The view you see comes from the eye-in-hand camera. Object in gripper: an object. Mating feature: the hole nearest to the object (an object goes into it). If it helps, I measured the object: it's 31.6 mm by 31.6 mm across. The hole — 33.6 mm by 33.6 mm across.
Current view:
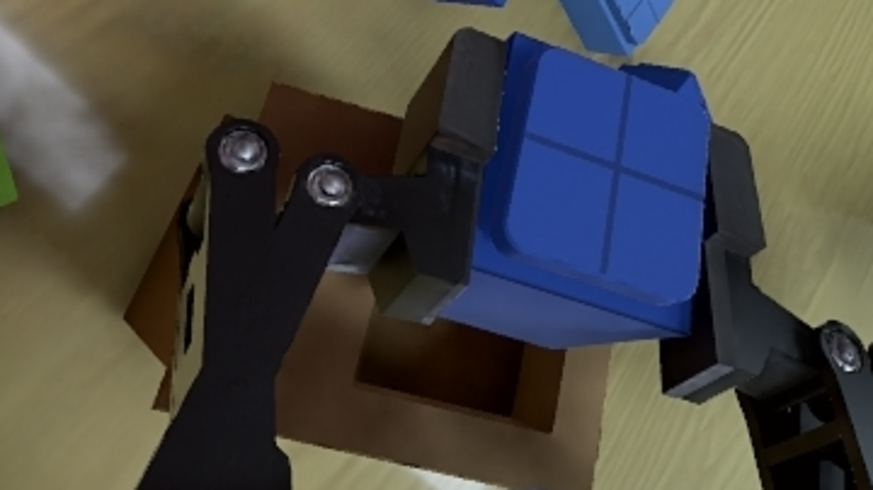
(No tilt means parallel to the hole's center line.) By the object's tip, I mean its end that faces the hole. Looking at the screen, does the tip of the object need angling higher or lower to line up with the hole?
Higher
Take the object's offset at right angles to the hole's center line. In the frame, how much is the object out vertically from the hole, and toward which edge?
11.5 mm, toward the top edge
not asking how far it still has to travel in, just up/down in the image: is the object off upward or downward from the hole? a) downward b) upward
b
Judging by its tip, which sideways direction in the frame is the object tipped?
Left
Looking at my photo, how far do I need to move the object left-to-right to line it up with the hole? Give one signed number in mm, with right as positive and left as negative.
-0.8 mm
